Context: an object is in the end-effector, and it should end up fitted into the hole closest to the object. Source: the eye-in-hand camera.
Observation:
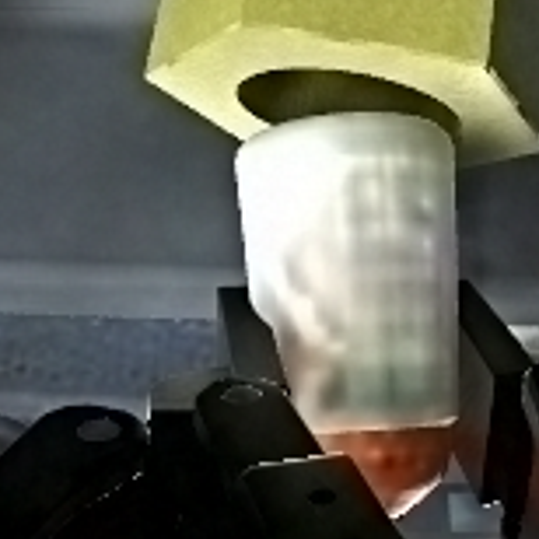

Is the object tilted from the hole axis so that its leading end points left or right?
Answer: left
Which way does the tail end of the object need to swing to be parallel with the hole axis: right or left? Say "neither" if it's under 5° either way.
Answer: left
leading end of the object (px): (343, 139)
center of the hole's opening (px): (348, 113)
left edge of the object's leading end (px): (237, 146)
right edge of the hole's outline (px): (461, 133)
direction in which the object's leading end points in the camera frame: [-0.03, -0.98, 0.17]
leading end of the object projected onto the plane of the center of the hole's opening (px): (346, 117)
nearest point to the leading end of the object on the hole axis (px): (345, 135)
